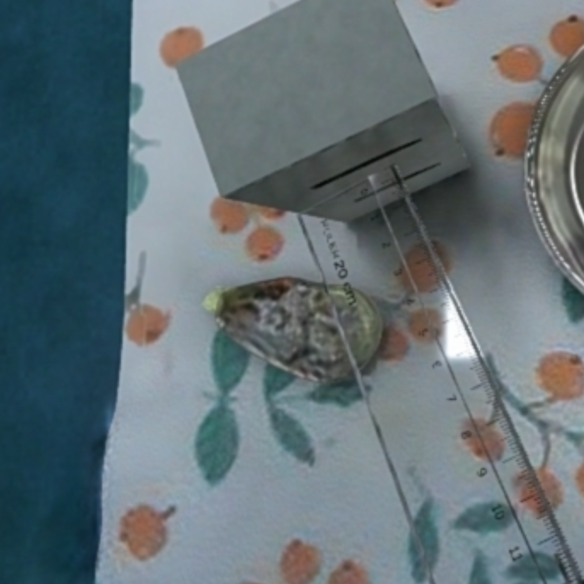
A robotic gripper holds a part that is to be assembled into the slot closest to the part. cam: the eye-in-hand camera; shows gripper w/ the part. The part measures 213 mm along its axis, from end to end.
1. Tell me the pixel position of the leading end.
(345, 188)

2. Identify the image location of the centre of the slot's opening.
(365, 164)

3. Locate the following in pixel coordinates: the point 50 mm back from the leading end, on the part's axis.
(401, 327)

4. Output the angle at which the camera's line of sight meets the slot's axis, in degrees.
74°

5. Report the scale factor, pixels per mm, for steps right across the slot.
3.0

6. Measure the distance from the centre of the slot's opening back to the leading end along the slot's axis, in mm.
4 mm

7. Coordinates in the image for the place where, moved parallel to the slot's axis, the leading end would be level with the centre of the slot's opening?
(340, 177)

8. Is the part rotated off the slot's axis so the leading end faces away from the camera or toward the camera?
away

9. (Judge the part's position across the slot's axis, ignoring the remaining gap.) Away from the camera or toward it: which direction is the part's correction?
Toward the camera.

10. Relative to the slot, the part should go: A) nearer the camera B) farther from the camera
A
